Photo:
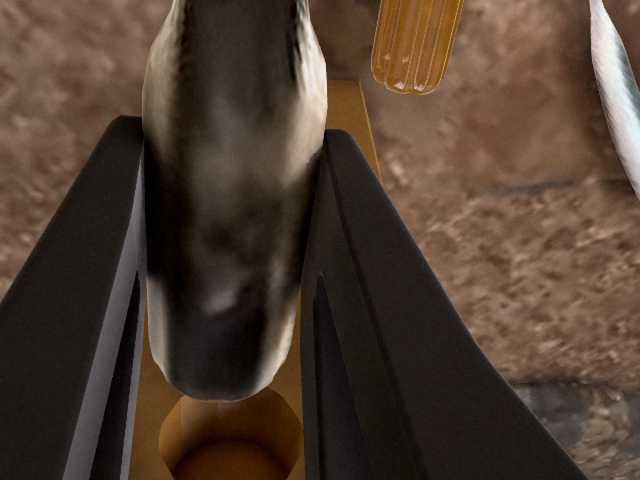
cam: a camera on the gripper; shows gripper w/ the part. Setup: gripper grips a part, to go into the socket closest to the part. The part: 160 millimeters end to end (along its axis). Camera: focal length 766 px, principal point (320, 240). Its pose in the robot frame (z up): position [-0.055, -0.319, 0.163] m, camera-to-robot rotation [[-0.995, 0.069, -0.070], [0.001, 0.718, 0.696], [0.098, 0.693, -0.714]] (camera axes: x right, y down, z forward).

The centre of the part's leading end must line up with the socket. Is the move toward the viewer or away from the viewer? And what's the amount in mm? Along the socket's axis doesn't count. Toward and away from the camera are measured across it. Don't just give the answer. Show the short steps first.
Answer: Leading end at (219, 362), socket at (232, 436)
Gap along the axis ≈ 17.3 mm
Pushed straight in, it lands at (217, 433)
Its miss has a component of 3.2 px away from the viewer
Scale that way ≈ 5.89 px/mm
Offset = 3.2 / 5.89 = 0.5 mm
Answer: toward, 0.5 mm
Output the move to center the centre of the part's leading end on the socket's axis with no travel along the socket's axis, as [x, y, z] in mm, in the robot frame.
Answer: [-2.1, 0.2, 0.6]
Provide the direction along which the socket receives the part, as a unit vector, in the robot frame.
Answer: [0.11, 0.99, 0.00]
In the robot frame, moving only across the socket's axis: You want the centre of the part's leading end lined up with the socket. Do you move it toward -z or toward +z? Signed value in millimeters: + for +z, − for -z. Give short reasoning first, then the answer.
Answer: Move to the right ≈ 2.2 mm, along [-0.99, 0.11, 0.05]
Move away from the viewer ≈ -0.5 mm, along [-0.05, 0.01, -1.00]
z: 2.2 × 0.05 + -0.5 × -1.0 = 0.6 mm
Answer: +0.6
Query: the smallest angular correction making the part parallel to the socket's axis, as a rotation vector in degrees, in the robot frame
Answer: [0, 0, 1]
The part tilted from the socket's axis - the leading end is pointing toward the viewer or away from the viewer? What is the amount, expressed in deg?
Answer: 0°
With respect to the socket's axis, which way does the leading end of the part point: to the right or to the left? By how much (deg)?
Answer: left, 1°
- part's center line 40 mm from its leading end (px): (231, 111)
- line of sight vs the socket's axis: 32°
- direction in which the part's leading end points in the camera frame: [-0.12, 0.72, 0.68]
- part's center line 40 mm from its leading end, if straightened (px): (227, 112)
